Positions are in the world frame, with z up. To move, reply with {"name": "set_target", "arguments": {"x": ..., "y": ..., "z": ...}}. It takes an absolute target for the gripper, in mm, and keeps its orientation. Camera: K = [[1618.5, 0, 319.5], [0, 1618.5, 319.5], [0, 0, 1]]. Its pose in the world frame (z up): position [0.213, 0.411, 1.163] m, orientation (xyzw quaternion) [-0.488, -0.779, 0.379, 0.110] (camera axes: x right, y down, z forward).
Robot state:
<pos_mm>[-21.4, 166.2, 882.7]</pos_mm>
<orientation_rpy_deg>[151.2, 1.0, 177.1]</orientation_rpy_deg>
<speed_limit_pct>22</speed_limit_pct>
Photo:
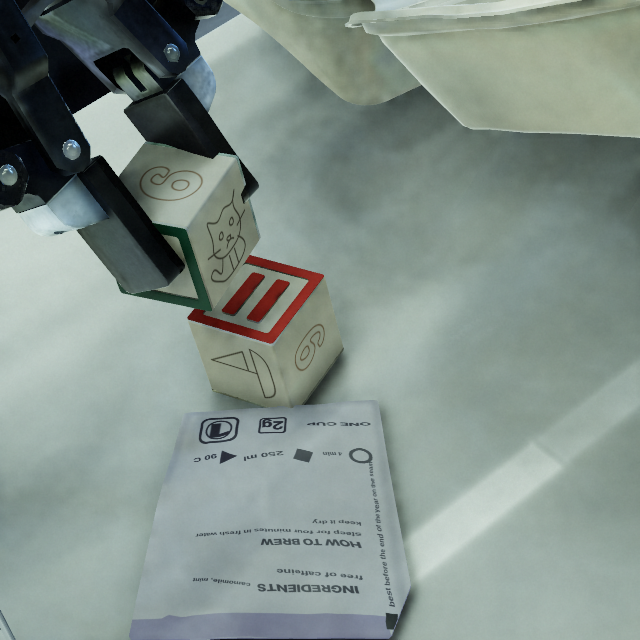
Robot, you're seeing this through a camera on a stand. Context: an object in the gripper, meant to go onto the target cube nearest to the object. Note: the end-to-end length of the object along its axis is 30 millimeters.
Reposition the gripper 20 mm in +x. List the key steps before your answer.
Now at [-21.4, 166.2, 882.7]
Move by [20.0, 0.0, 0.0]
x: -21.4 + 20.0 = -1.4
y: 166.2 + 0.0 = 166.2
z: 882.7 + 0.0 = 882.7
So: {"name": "set_target", "arguments": {"x": -1.4, "y": 166.2, "z": 882.7}}
